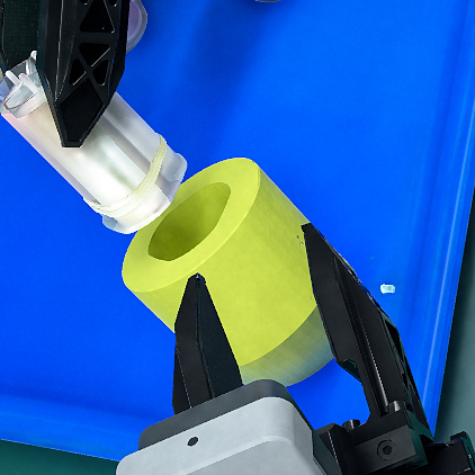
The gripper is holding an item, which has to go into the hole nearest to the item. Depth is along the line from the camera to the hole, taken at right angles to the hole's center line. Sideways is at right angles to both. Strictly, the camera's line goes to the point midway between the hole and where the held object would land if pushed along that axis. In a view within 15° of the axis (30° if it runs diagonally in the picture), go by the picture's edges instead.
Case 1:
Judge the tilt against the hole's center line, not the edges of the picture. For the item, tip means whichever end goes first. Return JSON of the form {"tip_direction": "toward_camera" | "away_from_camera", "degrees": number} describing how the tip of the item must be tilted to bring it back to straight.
{"tip_direction": "toward_camera", "degrees": 4}
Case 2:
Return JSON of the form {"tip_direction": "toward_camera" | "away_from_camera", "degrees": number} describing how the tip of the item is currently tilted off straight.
{"tip_direction": "away_from_camera", "degrees": 4}
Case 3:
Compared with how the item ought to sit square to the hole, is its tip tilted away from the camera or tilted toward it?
Away from the camera
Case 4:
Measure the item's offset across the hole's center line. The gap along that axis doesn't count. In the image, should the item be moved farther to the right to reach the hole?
Yes
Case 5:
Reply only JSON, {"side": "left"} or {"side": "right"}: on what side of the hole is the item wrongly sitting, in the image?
{"side": "left"}
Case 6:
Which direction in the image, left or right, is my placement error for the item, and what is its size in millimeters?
Left, 4 mm
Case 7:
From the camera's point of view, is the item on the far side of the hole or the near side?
The far side
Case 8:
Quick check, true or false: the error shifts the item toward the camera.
False
